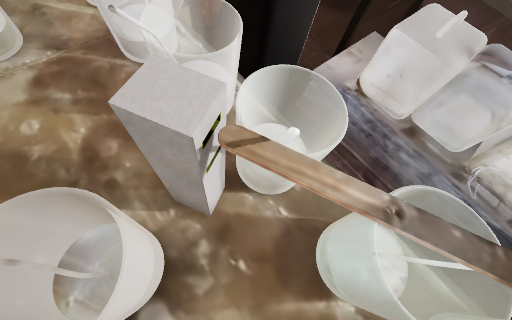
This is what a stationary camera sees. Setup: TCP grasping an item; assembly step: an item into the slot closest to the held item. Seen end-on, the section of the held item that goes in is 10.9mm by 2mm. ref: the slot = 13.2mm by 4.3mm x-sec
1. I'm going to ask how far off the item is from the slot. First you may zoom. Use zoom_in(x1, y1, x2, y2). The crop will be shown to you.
zoom_in(180, 80, 330, 230)
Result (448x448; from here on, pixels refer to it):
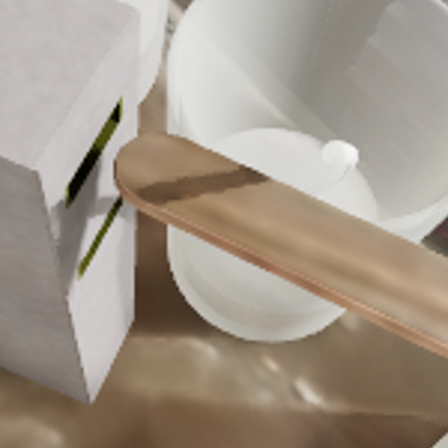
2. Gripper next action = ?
Swing the item's tail end 3° toward the top of the picture and 5° away from the viewer, pivoting on its leading end. Turn it 8° anticlockwise, as seen from its tail end. Shift the item 1.0 mm toward the bottom of the picture and 2.3 mm away from the viewer. Then slide it straight in.
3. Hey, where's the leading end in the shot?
[119, 152]
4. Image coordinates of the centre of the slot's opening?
[95, 151]
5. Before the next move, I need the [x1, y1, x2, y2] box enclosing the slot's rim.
[67, 100, 120, 205]
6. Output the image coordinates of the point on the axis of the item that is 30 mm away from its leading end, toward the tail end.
[364, 268]
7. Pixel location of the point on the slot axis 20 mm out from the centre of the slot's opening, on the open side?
[253, 217]
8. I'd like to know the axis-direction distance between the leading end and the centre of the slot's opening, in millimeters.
3.3 mm
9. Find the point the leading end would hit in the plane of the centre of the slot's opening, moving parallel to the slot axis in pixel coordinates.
[93, 141]
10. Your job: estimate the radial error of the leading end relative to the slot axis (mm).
2.6 mm
